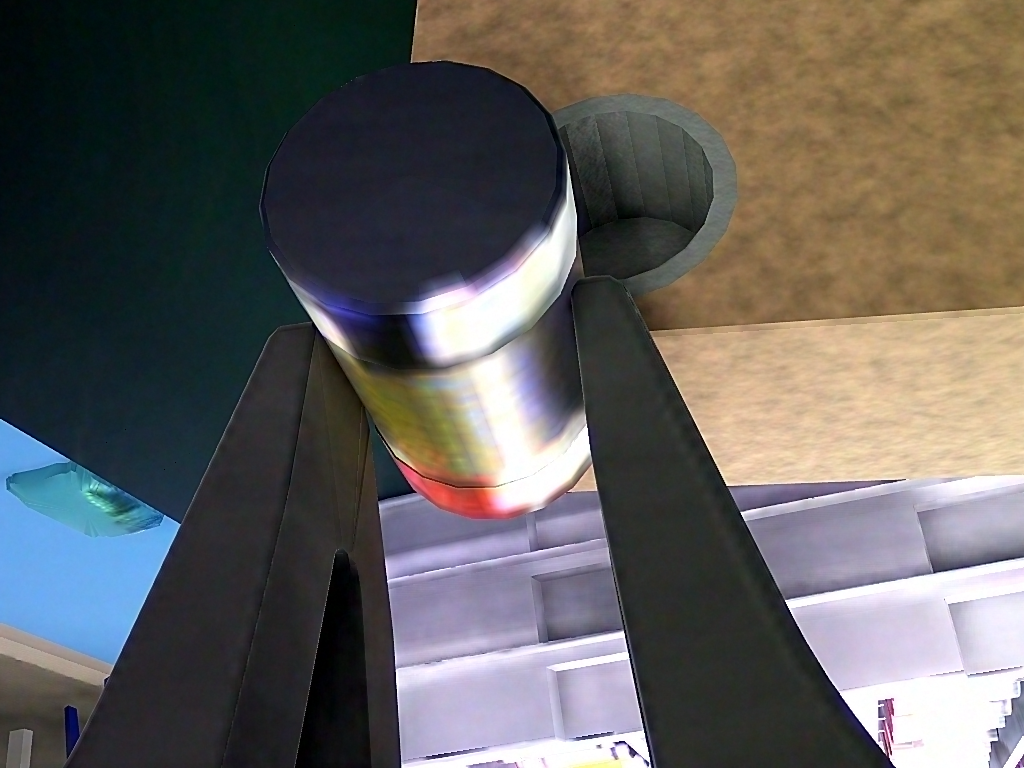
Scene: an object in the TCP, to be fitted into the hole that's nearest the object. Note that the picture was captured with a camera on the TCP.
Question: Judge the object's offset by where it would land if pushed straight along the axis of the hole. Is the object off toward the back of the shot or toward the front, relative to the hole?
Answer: Toward the front
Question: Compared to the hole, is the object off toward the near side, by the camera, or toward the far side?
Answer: Toward the near side, 20 mm.
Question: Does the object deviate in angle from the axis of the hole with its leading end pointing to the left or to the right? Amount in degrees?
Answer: 4° left
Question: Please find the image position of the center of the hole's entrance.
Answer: (609, 193)
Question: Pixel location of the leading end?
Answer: (497, 418)
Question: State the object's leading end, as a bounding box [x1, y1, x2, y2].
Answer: [390, 323, 606, 521]
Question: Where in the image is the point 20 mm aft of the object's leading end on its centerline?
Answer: (453, 296)
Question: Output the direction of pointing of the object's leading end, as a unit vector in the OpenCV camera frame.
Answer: [0.15, 0.45, 0.88]
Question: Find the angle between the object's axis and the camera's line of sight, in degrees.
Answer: 27
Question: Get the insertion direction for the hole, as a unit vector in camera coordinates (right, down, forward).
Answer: [0.21, 0.45, 0.87]
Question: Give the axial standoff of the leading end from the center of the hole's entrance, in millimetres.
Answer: 2
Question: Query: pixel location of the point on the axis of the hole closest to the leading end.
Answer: (606, 181)
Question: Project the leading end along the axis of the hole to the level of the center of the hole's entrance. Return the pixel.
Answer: (502, 427)
